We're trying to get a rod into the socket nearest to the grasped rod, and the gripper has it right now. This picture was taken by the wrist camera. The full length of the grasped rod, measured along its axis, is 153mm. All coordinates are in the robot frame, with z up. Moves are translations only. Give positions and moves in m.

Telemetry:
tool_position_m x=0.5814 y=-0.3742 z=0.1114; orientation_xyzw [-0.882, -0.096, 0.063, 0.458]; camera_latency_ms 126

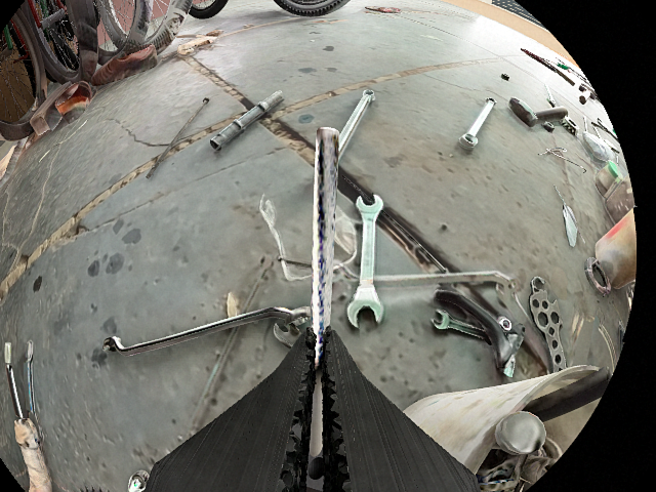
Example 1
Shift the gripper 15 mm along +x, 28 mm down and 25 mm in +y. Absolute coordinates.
x=0.5964 y=-0.3492 z=0.0834
